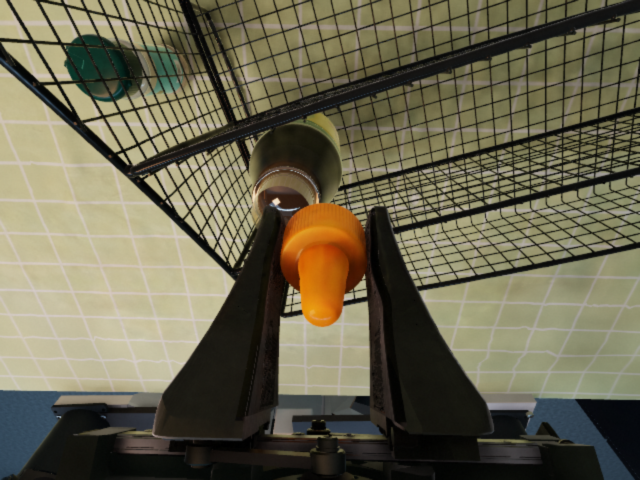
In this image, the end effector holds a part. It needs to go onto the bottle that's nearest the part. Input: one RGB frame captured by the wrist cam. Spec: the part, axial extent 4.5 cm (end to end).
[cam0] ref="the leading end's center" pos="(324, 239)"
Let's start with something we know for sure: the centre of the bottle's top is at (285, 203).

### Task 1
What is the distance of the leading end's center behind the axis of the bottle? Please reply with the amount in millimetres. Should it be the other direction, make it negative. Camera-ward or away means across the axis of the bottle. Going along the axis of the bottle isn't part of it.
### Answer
1.5
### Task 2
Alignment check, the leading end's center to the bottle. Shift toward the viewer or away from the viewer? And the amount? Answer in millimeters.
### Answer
Toward, 1.5 mm
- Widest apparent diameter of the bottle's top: 58 px
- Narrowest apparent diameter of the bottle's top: 52 px
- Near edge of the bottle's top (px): (289, 175)
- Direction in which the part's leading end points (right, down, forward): [0.03, -0.48, 0.88]
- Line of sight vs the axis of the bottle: 22°
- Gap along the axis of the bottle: 26.5 mm
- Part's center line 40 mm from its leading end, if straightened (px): (322, 305)
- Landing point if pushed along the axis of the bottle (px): (325, 213)
